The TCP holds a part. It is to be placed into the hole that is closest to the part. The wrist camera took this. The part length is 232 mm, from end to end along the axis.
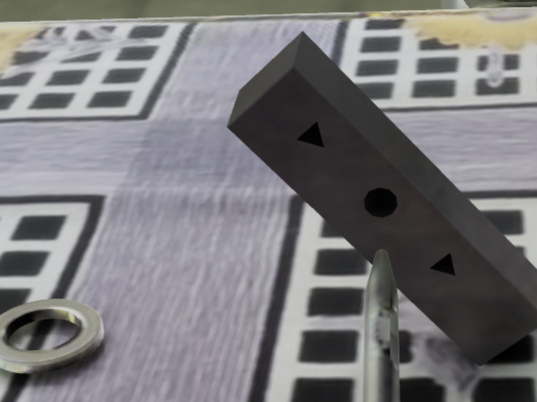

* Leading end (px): [381, 254]
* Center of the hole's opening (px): [380, 202]
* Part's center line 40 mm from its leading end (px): [377, 371]
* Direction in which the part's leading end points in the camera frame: [0.08, -0.60, 0.79]
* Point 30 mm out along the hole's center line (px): [372, 275]
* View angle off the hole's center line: 29°
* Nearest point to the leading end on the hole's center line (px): [373, 265]
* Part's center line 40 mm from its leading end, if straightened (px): [369, 372]
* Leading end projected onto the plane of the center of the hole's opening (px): [388, 192]
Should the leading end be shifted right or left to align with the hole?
Left
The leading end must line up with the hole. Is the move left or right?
Left
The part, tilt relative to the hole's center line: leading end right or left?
Left
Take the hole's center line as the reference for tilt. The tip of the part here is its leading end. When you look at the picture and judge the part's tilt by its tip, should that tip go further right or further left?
The tip should go further right.
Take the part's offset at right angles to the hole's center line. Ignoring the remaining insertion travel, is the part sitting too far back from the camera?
No.
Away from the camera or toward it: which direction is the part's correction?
Away from the camera.
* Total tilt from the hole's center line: 2°
